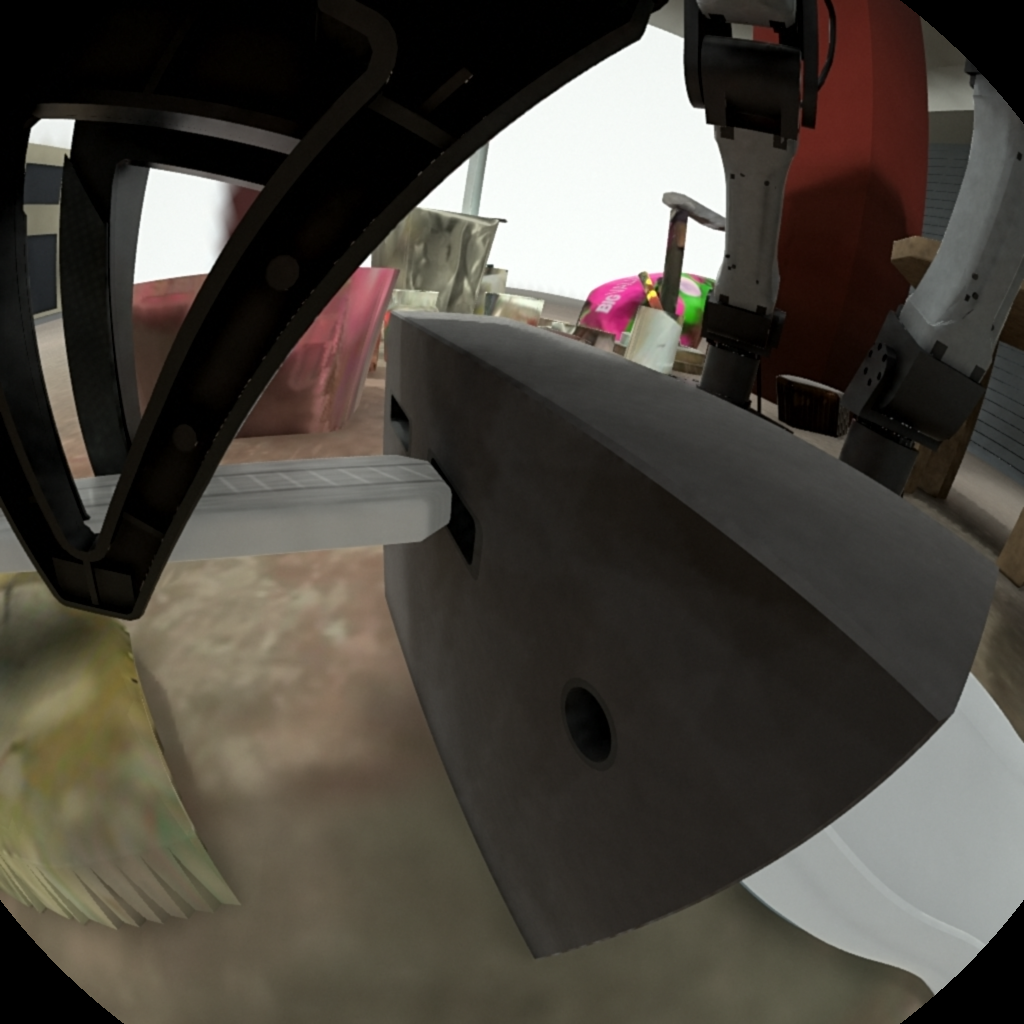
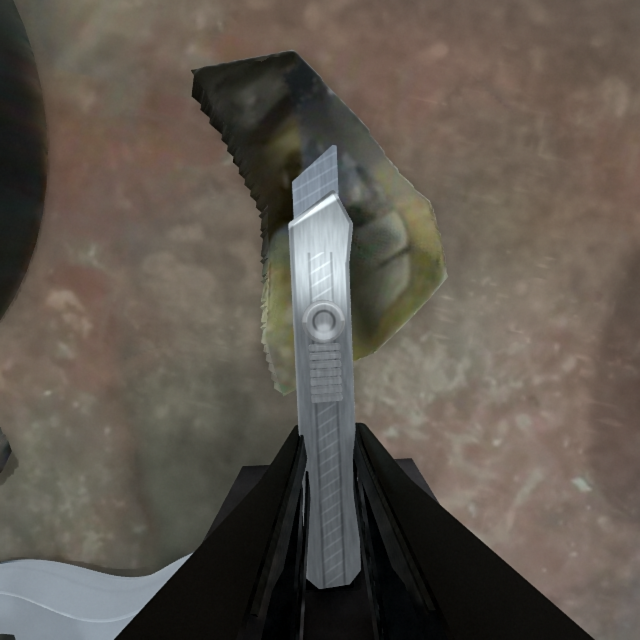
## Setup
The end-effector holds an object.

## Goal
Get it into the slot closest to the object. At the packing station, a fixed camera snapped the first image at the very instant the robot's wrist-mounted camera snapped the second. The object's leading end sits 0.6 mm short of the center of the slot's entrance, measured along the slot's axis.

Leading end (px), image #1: x=440, y=491
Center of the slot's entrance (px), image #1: x=448, y=506
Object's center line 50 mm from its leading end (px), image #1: x=120, y=513
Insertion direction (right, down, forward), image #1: [0.90, -0.09, 0.42]
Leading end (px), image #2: x=333, y=579
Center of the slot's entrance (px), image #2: x=325, y=577
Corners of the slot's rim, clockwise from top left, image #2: x=298, y=568, x=352, y=566, x=355, y=588, x=296, y=590
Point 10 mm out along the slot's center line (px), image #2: x=324, y=552
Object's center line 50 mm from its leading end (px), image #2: x=328, y=453
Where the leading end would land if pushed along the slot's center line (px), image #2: x=333, y=580
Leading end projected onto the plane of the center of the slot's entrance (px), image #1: x=443, y=491
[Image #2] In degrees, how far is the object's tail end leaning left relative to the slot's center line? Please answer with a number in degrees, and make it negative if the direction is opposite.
-1
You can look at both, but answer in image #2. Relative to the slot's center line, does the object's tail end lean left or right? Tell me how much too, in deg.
Right, 1 deg
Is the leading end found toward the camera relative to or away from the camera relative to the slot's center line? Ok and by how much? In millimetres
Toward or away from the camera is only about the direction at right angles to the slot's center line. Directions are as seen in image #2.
Toward, 1.2 mm
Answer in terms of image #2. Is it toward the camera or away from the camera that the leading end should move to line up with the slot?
Away
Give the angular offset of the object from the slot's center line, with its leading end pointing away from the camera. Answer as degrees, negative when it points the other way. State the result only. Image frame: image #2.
1
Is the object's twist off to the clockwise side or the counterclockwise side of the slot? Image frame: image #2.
counterclockwise
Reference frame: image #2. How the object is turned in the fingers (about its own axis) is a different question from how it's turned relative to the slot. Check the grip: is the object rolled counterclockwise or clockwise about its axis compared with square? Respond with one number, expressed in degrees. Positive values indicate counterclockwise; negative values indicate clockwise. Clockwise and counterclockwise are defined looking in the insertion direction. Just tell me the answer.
5
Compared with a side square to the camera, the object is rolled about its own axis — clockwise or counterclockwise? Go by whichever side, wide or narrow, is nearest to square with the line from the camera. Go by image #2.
Counterclockwise
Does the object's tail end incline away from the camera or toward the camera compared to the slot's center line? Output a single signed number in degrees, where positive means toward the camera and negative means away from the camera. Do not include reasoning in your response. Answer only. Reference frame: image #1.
-1
